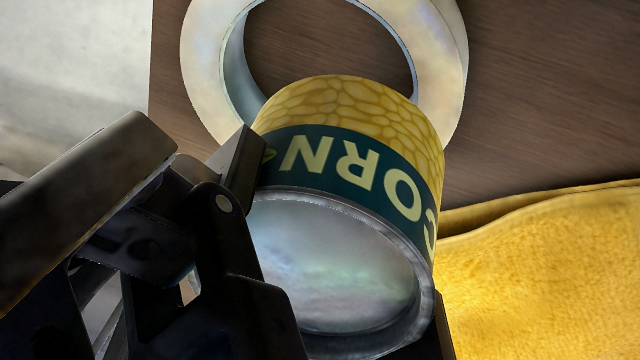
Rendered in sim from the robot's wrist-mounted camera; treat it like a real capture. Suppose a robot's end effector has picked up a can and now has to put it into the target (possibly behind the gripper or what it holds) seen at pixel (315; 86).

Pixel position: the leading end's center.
(345, 159)
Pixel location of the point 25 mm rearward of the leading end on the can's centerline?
(329, 210)
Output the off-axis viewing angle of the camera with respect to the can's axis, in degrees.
38.7
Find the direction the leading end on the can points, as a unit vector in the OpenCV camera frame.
[0.22, -0.62, 0.75]
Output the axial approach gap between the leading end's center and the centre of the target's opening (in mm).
47
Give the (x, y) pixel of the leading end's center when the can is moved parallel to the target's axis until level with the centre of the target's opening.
(370, 85)
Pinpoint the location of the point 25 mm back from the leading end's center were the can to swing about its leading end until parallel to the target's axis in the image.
(328, 210)
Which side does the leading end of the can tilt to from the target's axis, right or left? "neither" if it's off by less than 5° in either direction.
neither
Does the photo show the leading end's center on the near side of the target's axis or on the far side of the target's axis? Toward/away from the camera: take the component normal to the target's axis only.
Near side
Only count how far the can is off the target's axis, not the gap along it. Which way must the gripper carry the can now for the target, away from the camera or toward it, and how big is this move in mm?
Away from the camera, 10 mm.
